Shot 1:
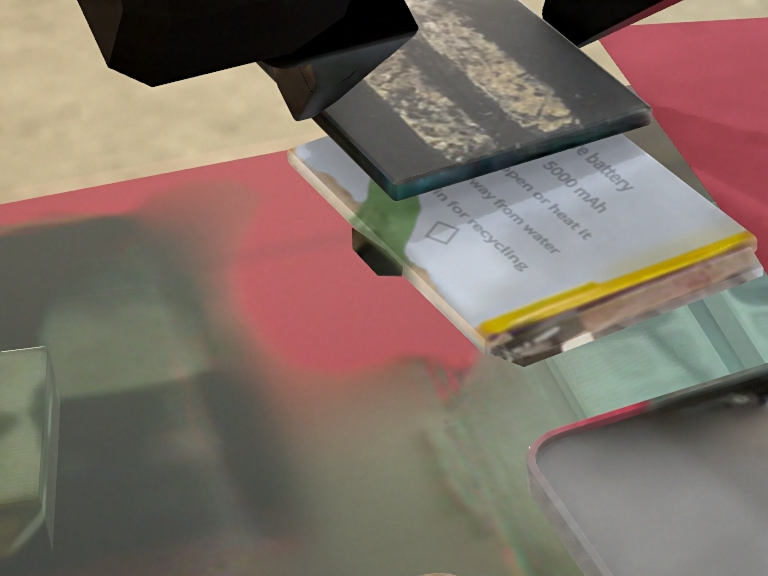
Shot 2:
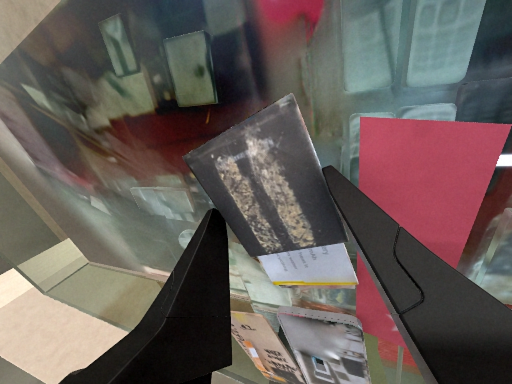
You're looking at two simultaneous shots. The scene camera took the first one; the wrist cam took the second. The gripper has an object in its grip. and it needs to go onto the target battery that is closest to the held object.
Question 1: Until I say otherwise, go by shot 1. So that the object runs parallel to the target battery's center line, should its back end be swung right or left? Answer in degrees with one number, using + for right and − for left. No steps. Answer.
-4
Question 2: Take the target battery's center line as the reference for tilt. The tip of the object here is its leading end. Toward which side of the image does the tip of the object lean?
Left
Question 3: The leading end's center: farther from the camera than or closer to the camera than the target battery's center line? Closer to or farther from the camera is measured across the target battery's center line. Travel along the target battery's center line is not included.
farther
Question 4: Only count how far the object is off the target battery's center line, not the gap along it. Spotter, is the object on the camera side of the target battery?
No
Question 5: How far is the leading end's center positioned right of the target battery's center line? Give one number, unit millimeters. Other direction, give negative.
-15
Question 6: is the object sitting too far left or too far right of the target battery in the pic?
too far left
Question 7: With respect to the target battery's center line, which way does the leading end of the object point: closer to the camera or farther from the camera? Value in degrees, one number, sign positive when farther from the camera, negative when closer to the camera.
1
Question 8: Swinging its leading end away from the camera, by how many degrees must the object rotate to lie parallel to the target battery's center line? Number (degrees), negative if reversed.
-1
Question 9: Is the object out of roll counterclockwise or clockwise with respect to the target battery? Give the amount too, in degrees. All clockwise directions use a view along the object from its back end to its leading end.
0°
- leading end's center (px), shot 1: (433, 79)
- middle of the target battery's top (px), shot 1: (511, 188)
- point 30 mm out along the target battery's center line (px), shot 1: (504, 56)
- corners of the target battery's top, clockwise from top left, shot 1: (281, 146), (533, 61), (761, 234), (484, 341)
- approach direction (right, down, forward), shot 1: [0.07, 0.82, 0.57]
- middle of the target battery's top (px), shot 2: (289, 241)
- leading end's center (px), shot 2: (266, 195)
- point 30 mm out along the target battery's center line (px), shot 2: (279, 284)
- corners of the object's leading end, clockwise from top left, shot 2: (185, 154), (292, 90), (348, 236), (252, 253)
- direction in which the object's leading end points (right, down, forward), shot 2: [0.25, -0.48, 0.84]
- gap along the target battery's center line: 7 mm
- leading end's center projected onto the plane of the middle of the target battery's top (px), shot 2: (269, 190)
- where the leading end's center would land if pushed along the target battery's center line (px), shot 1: (435, 105)
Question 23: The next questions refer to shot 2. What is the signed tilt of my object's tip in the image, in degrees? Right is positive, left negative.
-5°
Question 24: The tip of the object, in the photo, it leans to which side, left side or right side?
left
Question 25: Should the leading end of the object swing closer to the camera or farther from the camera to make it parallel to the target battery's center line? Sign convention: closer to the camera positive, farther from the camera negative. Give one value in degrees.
0
